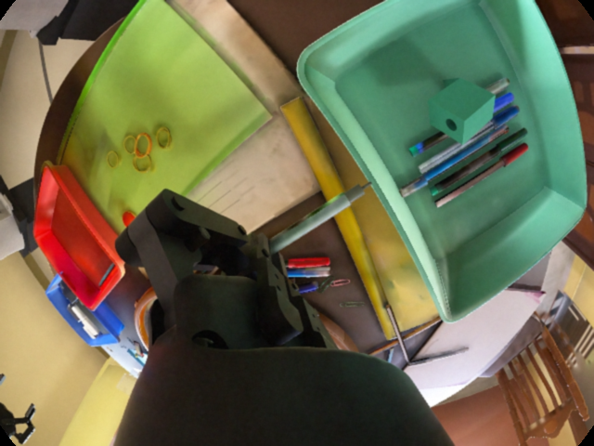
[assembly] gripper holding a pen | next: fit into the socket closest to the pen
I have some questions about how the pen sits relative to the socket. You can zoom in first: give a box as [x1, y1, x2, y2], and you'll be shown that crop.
[300, 80, 500, 280]
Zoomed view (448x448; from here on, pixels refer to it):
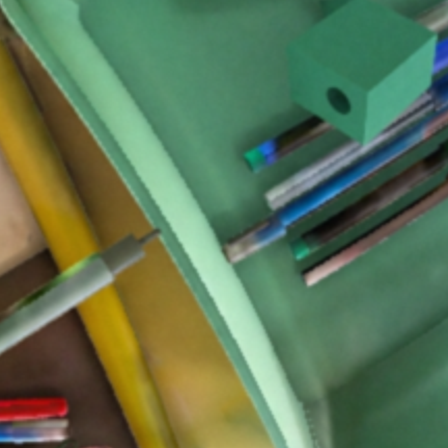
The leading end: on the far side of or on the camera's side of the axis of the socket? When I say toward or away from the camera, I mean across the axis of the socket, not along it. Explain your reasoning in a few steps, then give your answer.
Leading end at [160, 229], socket at [338, 100]
Gap along the axis ≈ 79.3 mm
Pushed straight in, it lands at [338, 89]
Its miss has a component of 6.4 px towards the camera
Scale that way ≈ 1.78 px/mm
Offset = 6.4 / 1.78 = 3.6 mm
Answer: camera's side
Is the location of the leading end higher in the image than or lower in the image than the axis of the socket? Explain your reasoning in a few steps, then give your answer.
Leading end at [160, 229], socket at [338, 100]
Gap along the axis ≈ 79.3 mm
Pushed straight in, it lands at [338, 89]
Its miss has a component of 9.0 px up in the image
Scale that way ≈ 3.13 px/mm
Offset = 9.0 / 3.13 = 2.9 mm
Answer: higher
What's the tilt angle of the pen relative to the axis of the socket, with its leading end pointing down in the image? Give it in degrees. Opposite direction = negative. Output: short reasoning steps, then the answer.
Leading end at [160, 229]
50 mm back along its center line: [12, 325]
If it were straight, that would be at [17, 339]
The difference has a component of 14.7 px up in the image
At about 3.6 px/mm, that's 14.7 / 3.6 = 4.1 mm
Its tail end leans asin(4.1 / 50) = 5° that way, so its leading end points down in the image
Answer: 5
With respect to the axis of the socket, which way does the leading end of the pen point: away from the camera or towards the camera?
towards
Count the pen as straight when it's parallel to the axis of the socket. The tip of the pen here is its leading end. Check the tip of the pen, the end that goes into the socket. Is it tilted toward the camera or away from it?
Toward the camera
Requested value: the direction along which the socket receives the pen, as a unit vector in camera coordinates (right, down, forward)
[0.79, -0.60, -0.07]
